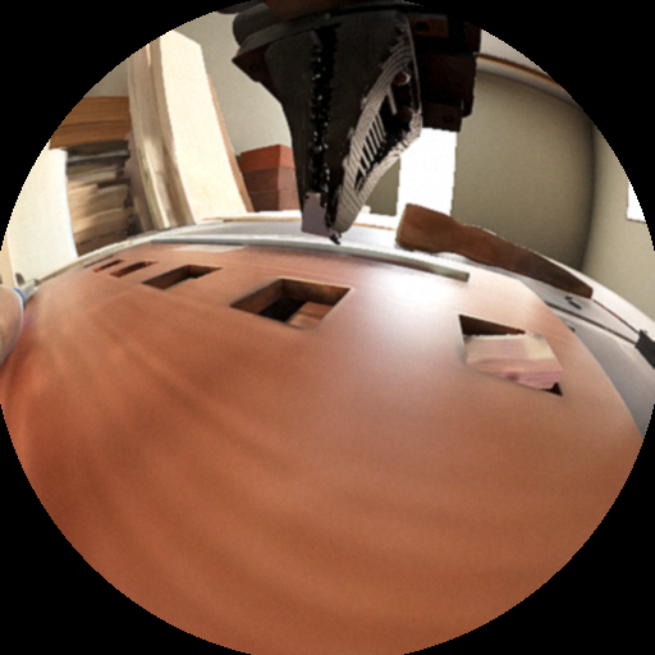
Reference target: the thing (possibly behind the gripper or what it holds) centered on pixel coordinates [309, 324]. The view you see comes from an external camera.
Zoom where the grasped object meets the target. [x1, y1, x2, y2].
[140, 170, 380, 410]
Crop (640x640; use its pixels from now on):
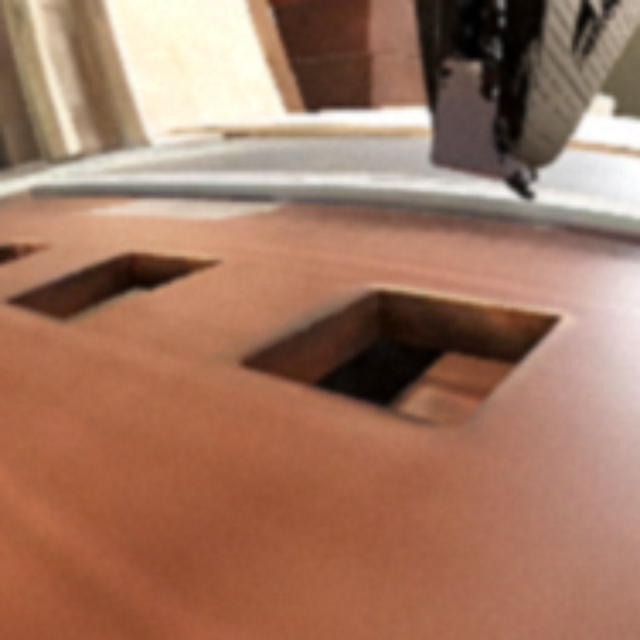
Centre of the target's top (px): [453, 413]
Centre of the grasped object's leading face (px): [486, 175]
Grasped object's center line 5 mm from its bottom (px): [491, 136]
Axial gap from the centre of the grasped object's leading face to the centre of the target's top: 29.9 mm
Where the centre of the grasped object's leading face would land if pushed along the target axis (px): [478, 390]
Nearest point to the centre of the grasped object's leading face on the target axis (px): [457, 182]
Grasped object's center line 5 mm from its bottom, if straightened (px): [488, 136]

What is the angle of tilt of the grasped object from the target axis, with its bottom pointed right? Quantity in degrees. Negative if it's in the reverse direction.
-5.4

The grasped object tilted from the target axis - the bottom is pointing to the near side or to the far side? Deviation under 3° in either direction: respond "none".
Near side

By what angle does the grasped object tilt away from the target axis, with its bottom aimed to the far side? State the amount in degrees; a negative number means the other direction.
-10.4

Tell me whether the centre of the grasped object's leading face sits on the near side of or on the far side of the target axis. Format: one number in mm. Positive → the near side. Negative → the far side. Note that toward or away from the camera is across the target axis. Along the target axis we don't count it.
-6.9

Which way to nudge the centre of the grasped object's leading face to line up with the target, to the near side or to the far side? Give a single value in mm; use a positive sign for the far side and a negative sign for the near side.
-6.9

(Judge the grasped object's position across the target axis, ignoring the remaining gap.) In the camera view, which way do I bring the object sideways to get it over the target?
To the left
